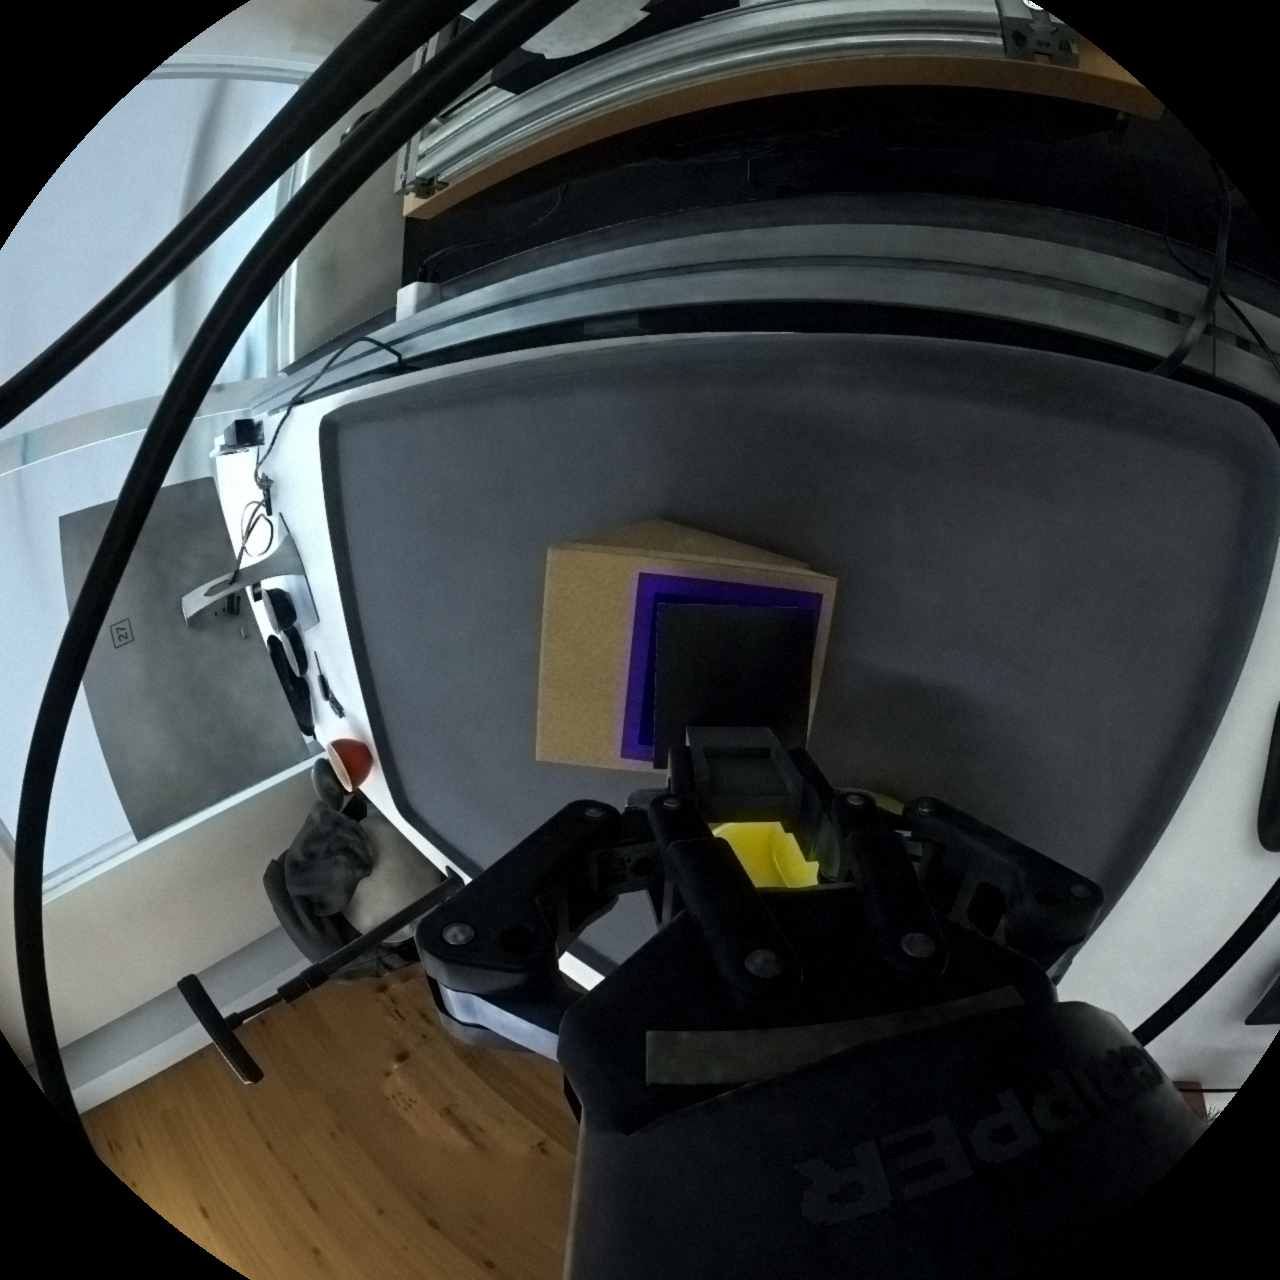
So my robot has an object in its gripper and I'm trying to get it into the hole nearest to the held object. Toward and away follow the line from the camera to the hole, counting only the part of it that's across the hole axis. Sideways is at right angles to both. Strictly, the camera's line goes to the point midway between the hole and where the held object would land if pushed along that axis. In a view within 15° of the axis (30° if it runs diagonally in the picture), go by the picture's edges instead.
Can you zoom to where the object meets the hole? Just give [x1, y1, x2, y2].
[560, 490, 850, 780]
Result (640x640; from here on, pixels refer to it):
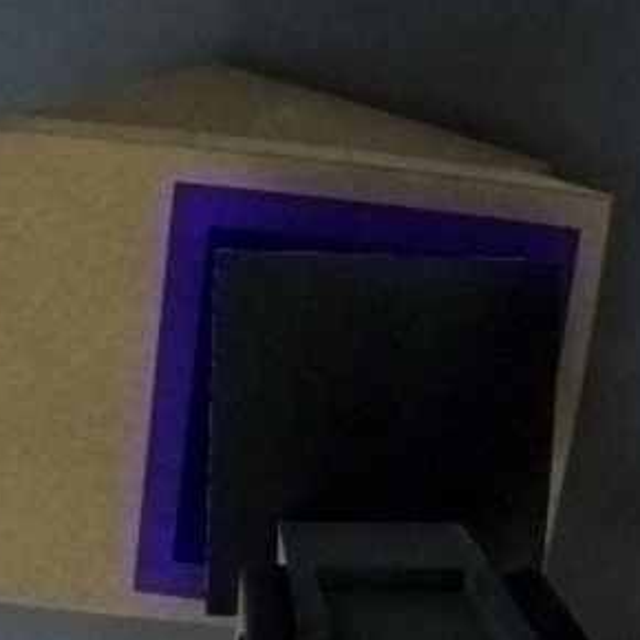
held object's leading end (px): (381, 434)
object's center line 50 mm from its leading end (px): (439, 531)
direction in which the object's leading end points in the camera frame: [0.03, -0.16, 0.99]
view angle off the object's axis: 17 degrees
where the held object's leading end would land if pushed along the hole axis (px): (367, 410)
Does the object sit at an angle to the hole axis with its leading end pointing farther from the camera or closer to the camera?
farther
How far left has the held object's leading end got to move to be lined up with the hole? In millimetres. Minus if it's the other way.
2.6
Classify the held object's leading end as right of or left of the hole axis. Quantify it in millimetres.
right, 2.6 mm
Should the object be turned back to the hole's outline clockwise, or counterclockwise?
clockwise
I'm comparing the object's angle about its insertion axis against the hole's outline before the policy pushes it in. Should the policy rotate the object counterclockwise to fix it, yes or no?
No.
